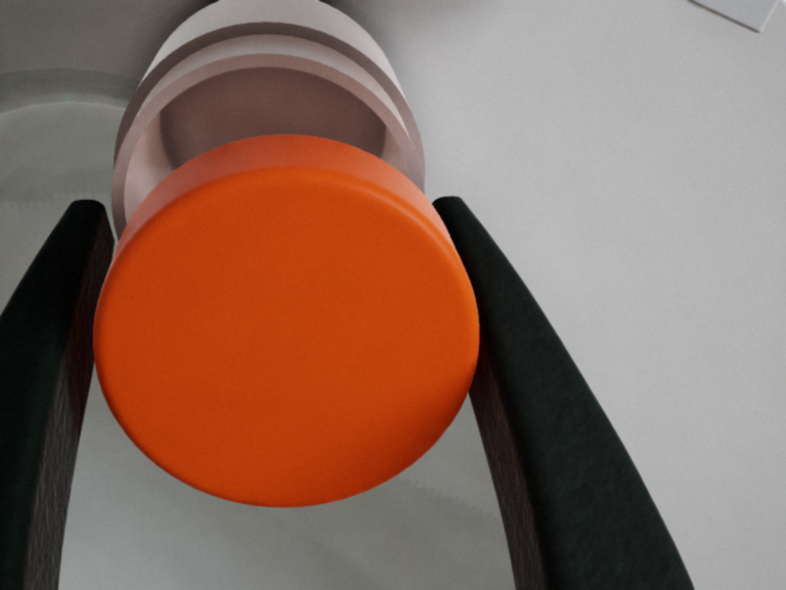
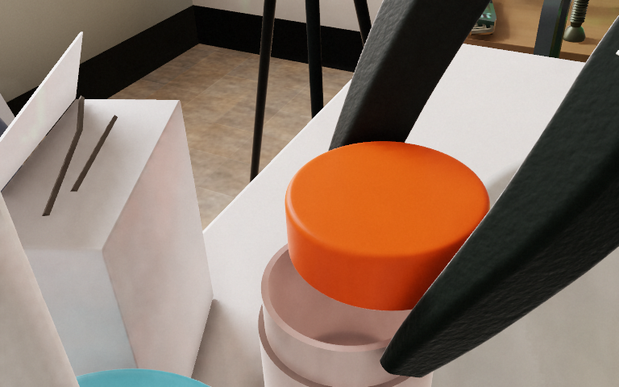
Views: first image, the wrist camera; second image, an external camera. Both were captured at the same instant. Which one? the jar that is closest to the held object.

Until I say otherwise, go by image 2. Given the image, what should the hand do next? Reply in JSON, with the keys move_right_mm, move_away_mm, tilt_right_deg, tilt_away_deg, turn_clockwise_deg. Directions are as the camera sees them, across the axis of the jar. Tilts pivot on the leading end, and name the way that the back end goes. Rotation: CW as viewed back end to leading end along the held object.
{"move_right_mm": -9.8, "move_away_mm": -7.0, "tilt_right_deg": 1, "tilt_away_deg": -1, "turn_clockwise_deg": 0}
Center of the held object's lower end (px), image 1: (289, 302)
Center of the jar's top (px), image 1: (271, 210)
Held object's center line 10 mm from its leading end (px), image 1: (290, 332)
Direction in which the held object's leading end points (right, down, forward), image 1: [-0.12, -0.43, 0.89]
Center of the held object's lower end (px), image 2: (384, 241)
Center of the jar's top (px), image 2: (348, 282)
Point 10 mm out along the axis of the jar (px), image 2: (348, 256)
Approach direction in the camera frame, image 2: [0.03, 0.80, 0.59]
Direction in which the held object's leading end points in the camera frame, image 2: [0.04, 0.81, 0.58]
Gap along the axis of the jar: 10.1 mm
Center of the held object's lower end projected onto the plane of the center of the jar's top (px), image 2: (382, 266)
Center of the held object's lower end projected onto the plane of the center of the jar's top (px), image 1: (288, 275)
